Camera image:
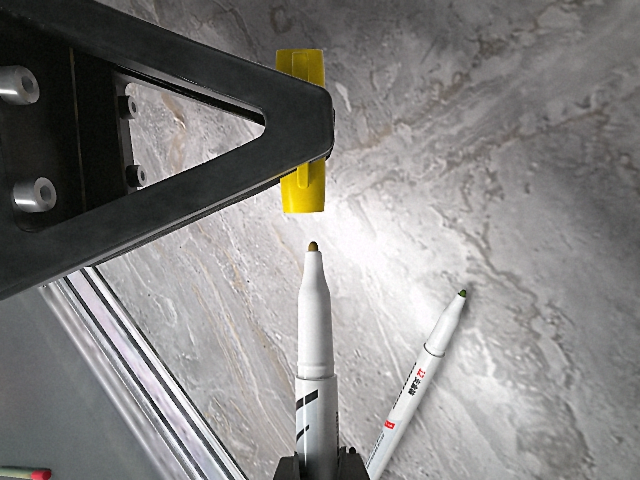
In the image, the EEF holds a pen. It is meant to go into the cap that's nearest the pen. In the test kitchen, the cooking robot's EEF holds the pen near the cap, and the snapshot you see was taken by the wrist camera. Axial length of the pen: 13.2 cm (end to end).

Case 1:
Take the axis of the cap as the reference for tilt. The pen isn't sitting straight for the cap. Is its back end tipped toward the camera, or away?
Toward
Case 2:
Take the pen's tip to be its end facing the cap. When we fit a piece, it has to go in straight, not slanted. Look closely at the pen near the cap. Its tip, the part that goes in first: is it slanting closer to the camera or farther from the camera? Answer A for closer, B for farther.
B
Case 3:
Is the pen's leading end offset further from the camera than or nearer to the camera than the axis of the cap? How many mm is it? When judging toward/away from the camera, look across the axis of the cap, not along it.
Unclear from this view: probably between 18.0 mm nearer and 1.0 mm nearer. I'd look again from closer, or from another side.
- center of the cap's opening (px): (303, 211)
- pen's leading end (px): (313, 241)
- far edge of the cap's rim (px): (303, 210)
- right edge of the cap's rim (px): (321, 211)
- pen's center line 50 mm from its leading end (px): (318, 454)
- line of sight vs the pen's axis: 82 deg
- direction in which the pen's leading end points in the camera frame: [-0.03, -0.99, 0.14]
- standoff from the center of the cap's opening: 6.9 mm
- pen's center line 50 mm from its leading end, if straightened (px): (317, 425)
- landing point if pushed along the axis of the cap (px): (312, 213)
